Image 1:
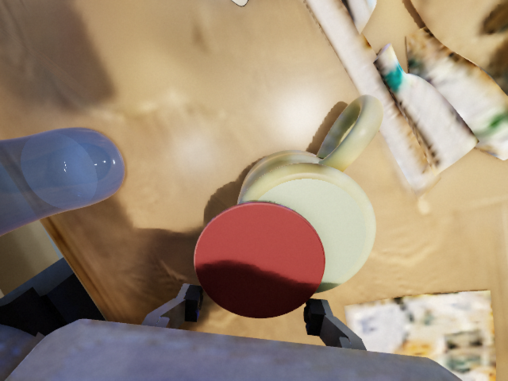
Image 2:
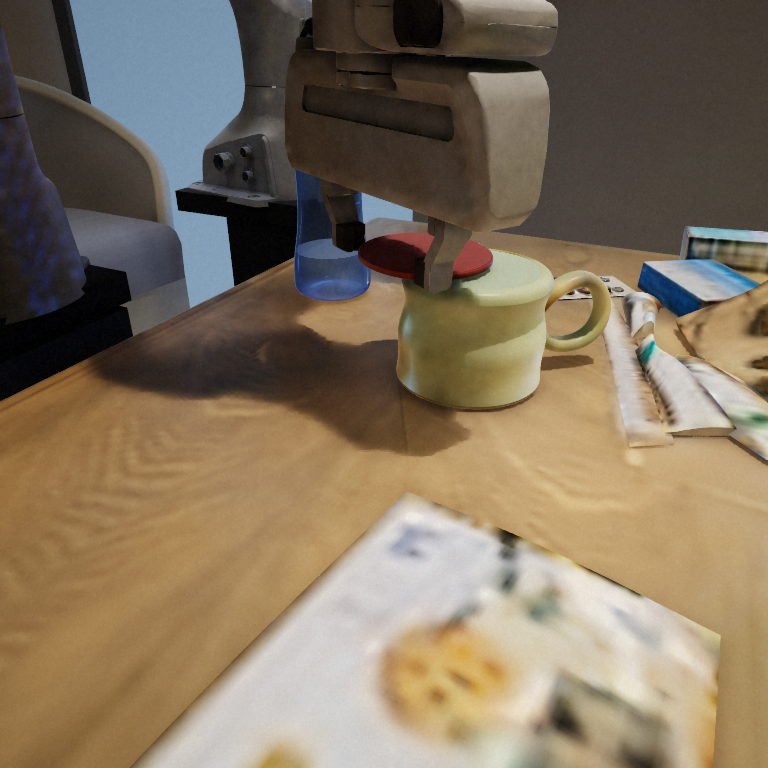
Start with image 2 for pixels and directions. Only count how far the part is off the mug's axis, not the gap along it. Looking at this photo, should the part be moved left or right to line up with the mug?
It should be moved right.

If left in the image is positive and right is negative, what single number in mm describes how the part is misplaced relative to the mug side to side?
+35 mm

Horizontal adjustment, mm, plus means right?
35 mm

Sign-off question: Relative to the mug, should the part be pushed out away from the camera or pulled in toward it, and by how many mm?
In toward the camera, 6 mm

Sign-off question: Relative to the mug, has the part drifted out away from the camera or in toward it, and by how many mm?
Out away from the camera, 6 mm

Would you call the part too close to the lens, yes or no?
No
